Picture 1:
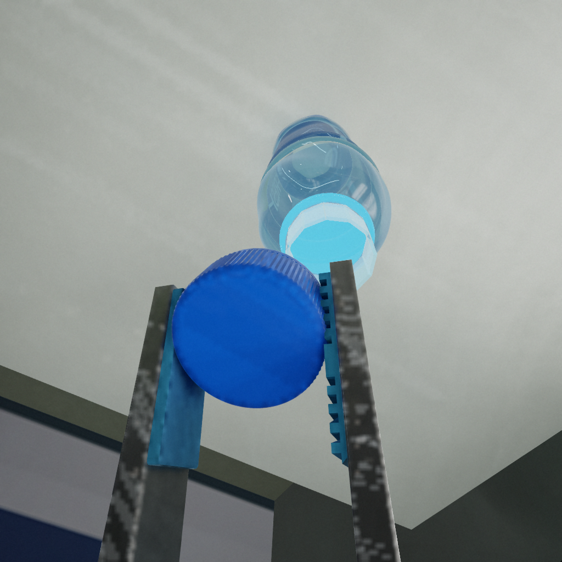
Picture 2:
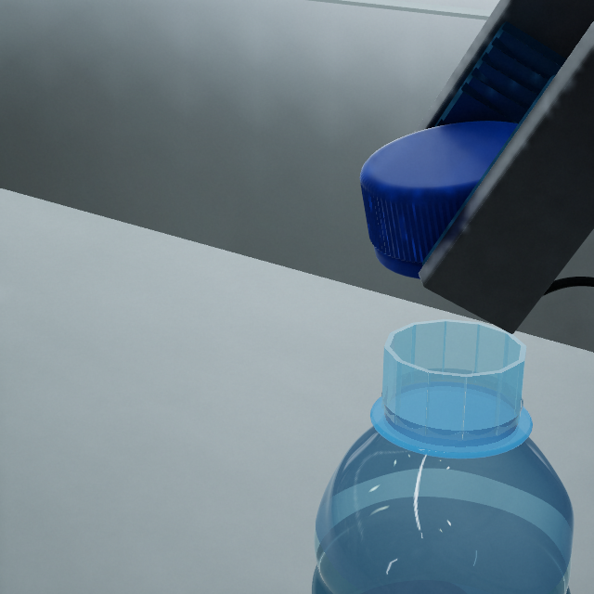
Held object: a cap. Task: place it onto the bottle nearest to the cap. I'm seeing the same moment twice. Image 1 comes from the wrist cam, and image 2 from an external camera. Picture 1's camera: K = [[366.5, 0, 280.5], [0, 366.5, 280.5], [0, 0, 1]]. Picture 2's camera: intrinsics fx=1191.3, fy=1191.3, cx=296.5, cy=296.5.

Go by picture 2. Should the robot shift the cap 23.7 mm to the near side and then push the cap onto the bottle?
Not yet. That move goes the wrong way. Tilt the cap's tail end 11° right and 7° to the far side, pivoting on its leading end. Move the cap 23.7 mm to the far side. Then push it straight on.

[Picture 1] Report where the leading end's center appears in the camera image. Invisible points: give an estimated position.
[261, 312]

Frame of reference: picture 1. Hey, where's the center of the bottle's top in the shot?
[330, 260]

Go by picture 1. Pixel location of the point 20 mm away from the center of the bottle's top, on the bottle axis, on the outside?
[334, 286]

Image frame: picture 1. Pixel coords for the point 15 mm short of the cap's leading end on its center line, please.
[250, 333]

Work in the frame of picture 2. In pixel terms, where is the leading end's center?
[465, 238]

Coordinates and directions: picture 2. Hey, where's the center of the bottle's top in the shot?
[455, 346]

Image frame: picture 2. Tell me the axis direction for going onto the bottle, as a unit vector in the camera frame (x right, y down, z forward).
[-0.01, 0.93, 0.36]

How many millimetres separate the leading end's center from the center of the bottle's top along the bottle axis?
36.4 mm

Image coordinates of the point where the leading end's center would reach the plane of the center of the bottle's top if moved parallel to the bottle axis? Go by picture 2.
[456, 386]

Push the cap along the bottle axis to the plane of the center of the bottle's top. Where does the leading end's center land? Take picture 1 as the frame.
[269, 259]
